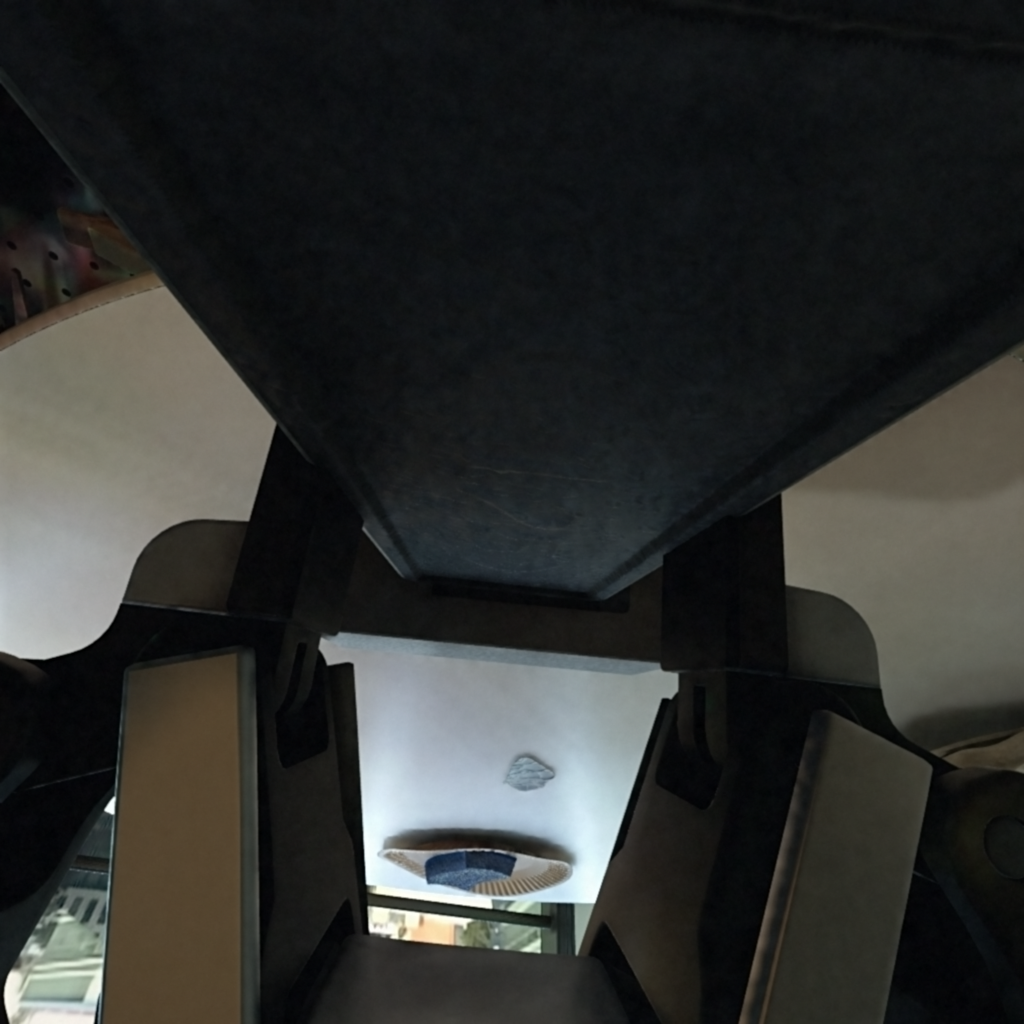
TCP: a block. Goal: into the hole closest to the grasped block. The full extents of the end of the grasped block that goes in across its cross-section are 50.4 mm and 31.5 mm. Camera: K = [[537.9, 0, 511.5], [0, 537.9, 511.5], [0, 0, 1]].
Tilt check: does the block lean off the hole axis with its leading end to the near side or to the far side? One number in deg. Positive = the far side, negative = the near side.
+3.6
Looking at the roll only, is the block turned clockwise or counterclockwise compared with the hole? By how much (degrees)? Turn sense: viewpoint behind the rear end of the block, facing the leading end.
0.7° clockwise
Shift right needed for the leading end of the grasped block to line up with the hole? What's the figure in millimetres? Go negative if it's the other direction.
+5.4
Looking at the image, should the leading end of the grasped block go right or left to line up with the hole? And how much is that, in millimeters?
5.4 mm right
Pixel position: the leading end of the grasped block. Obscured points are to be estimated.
[509, 532]
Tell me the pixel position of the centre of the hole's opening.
[529, 538]
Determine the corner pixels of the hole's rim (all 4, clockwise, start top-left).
[436, 468], [631, 489], [629, 614], [417, 593]
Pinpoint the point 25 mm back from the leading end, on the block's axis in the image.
[515, 503]
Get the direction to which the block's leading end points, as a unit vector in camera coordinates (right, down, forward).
[-0.06, 0.29, 0.96]
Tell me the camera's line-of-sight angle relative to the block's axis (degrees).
14.7
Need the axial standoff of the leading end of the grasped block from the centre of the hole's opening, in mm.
1.4
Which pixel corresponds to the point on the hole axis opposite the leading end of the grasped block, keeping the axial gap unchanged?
[530, 537]
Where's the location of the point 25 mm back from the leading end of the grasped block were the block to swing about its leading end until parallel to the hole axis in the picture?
[517, 496]
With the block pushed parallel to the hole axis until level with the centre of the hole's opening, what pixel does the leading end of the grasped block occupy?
[509, 534]
